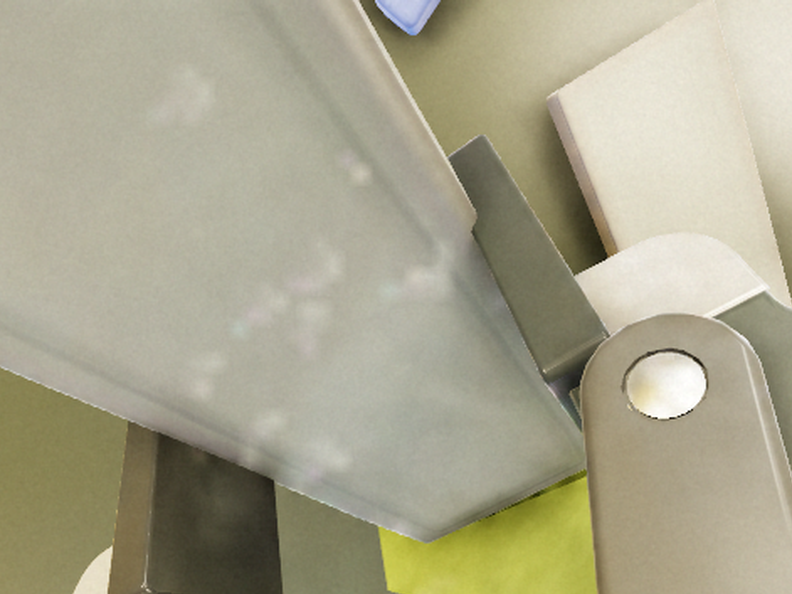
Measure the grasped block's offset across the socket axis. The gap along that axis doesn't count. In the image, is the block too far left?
Yes
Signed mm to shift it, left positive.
-1.9 mm
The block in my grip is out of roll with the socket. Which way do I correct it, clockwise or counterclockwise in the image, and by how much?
Clockwise, by 2.7°.
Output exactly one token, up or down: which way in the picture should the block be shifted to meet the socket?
up
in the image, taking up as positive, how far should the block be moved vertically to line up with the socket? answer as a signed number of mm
+2.7 mm
